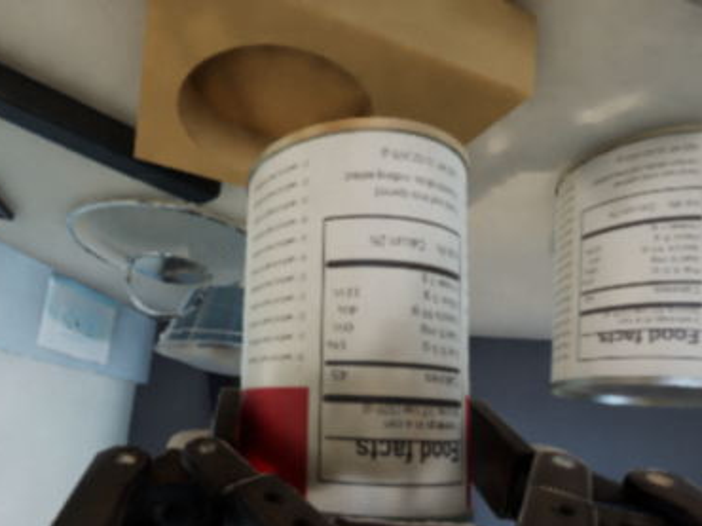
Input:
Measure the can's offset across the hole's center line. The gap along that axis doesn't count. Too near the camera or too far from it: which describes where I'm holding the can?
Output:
Too near the camera.
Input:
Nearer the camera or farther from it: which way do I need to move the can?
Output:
Farther from it.
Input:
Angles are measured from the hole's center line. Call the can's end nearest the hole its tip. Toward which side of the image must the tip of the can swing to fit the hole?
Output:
Right
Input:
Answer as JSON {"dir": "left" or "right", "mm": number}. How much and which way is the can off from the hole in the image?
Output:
{"dir": "right", "mm": 31.6}
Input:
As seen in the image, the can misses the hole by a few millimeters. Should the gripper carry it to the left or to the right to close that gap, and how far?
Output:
To the left, 31.6 mm
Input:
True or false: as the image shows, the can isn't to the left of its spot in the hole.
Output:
True
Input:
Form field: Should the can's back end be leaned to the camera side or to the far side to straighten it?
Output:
The back end should be leaned 1.9° to the camera side.
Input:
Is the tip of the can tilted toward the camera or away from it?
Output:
toward
